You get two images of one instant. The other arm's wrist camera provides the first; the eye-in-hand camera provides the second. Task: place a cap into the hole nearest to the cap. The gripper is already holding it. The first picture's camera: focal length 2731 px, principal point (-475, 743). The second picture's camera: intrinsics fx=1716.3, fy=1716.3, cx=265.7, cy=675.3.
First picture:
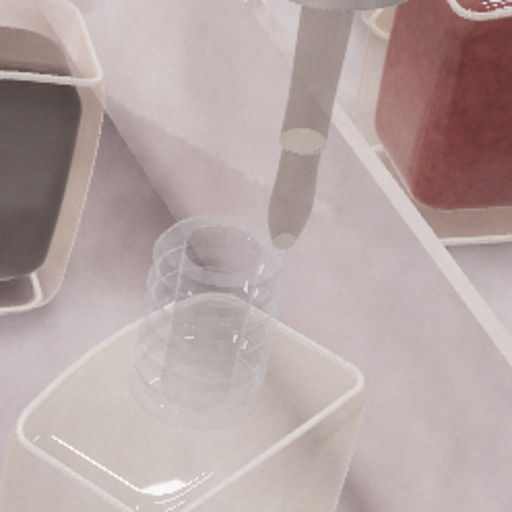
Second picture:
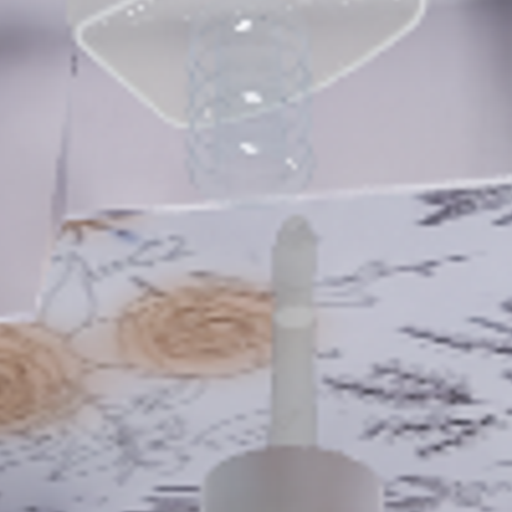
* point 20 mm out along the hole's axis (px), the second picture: (253, 371)
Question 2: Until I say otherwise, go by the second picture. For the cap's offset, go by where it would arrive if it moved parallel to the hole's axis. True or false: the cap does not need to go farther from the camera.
True
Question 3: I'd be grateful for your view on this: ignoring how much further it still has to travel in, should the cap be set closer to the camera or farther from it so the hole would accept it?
closer
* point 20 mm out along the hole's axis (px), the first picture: (264, 48)
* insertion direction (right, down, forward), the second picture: [-0.01, -0.93, 0.35]
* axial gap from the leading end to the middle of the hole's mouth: 2.8 mm
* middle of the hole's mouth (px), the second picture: (250, 175)
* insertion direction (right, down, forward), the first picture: [0.02, 0.67, 0.74]
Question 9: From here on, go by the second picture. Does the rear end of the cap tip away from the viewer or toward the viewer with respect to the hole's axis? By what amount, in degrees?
toward, 1°
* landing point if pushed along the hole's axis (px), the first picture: (278, 268)
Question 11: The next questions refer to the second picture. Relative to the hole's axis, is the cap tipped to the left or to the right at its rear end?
left
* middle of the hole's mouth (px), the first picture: (223, 249)
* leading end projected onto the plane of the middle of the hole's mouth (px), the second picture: (293, 195)
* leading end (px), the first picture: (284, 241)
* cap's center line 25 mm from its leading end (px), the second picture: (292, 467)
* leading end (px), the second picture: (294, 221)
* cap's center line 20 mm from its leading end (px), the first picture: (323, 35)
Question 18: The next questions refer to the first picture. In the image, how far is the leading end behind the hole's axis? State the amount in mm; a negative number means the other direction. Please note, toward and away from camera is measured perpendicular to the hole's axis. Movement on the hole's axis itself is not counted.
-1.2
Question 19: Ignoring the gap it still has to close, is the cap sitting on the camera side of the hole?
Yes
